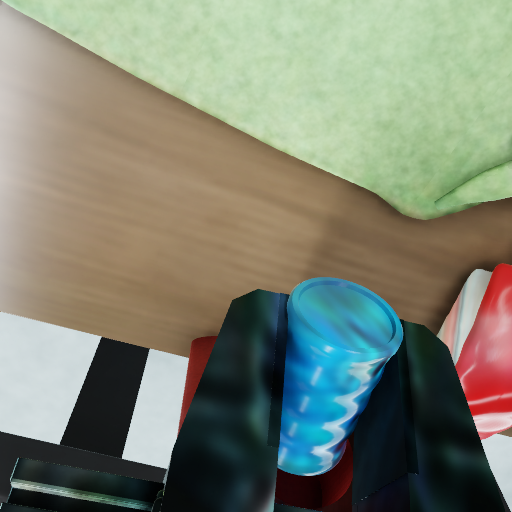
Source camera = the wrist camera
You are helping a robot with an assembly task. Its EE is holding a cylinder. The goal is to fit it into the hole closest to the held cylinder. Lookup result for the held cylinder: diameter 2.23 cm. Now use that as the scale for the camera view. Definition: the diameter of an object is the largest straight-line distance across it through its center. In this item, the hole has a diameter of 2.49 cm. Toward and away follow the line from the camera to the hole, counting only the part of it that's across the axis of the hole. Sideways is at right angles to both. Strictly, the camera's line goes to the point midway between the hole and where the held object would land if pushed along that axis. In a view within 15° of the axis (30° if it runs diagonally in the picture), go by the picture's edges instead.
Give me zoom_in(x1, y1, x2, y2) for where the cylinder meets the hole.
zoom_in(200, 202, 510, 512)
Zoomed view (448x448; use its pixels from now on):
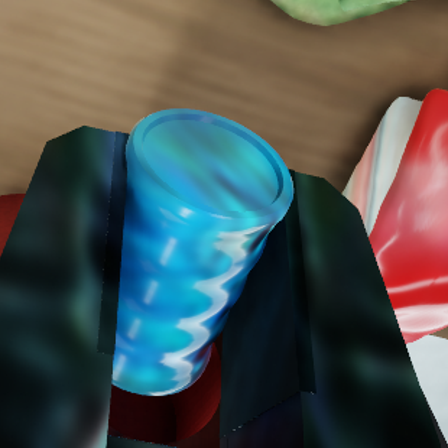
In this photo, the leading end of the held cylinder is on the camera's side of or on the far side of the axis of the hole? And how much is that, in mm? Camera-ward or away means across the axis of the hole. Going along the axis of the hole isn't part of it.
0 mm
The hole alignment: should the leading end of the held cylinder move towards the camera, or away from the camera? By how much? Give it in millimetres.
0 mm
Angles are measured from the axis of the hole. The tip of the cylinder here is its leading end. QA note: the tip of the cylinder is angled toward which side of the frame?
Right
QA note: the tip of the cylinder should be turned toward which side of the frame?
Left
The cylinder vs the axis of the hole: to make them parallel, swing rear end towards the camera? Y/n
yes
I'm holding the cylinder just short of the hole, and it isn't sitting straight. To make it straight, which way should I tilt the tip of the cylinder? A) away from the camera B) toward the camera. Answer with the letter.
A
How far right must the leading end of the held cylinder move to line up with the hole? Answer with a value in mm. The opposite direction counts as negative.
4
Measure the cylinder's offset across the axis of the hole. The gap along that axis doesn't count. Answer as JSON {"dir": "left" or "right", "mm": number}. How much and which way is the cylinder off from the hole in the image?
{"dir": "left", "mm": 4}
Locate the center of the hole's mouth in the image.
(147, 360)
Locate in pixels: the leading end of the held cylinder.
(137, 333)
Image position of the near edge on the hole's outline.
(105, 422)
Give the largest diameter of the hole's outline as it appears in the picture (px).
168
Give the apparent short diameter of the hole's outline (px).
139
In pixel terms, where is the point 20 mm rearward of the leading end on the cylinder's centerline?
(177, 241)
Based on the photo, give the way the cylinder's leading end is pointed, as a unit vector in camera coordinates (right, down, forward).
[-0.24, 0.81, 0.54]
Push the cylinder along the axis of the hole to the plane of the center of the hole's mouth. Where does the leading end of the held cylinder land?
(128, 346)
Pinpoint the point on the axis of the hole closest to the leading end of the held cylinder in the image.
(156, 347)
